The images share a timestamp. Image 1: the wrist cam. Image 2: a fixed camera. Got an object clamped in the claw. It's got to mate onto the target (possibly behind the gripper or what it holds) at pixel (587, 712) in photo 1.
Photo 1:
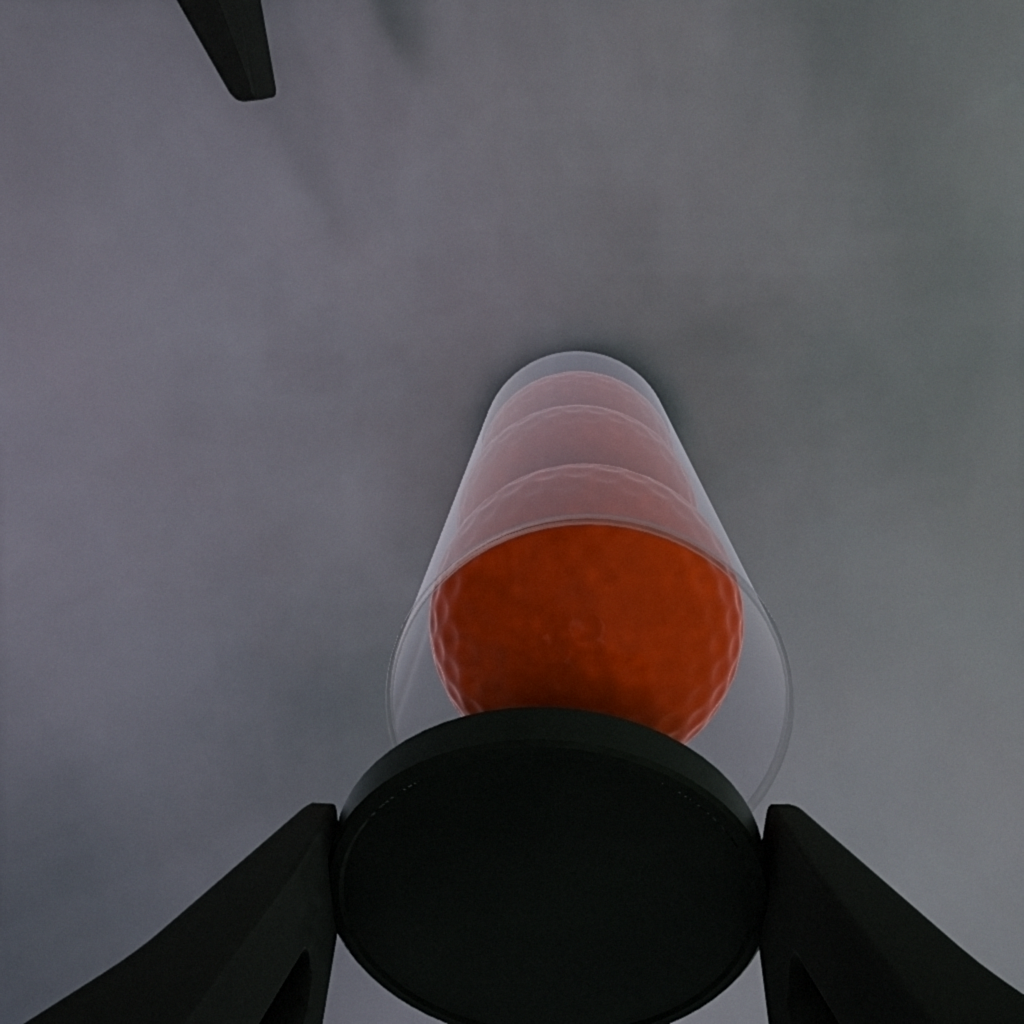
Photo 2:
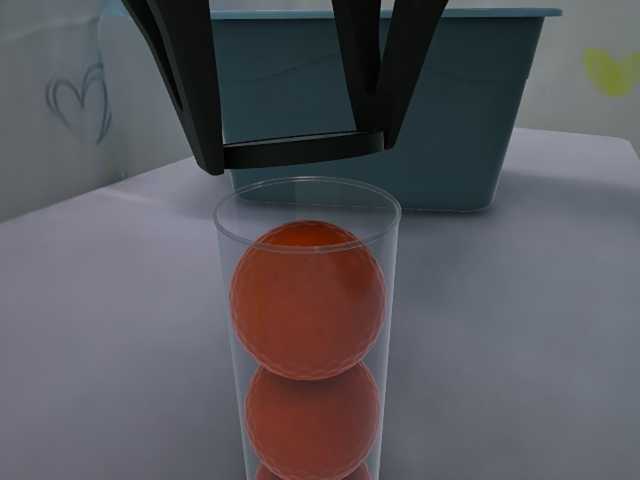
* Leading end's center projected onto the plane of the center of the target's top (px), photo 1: (547, 830)
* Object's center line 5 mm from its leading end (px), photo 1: (545, 910)
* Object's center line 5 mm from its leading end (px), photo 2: (294, 138)
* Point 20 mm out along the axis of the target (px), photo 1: (592, 815)
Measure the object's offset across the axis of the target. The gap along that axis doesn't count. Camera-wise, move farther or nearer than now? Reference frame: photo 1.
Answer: Nearer
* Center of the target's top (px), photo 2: (307, 205)
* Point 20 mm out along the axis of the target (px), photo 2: (305, 123)
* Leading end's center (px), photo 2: (297, 157)
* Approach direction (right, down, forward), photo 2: [0.01, 0.90, 0.45]
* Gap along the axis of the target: 8 mm
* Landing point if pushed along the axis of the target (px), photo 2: (297, 184)
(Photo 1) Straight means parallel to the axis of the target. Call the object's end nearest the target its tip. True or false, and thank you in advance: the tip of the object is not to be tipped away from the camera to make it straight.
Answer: False
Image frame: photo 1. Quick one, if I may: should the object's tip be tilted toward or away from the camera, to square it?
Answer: Away
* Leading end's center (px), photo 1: (546, 872)
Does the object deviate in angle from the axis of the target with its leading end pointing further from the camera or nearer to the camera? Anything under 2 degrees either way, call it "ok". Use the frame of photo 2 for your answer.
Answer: Nearer
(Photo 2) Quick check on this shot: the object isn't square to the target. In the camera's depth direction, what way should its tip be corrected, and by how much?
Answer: Away from the camera, 12°
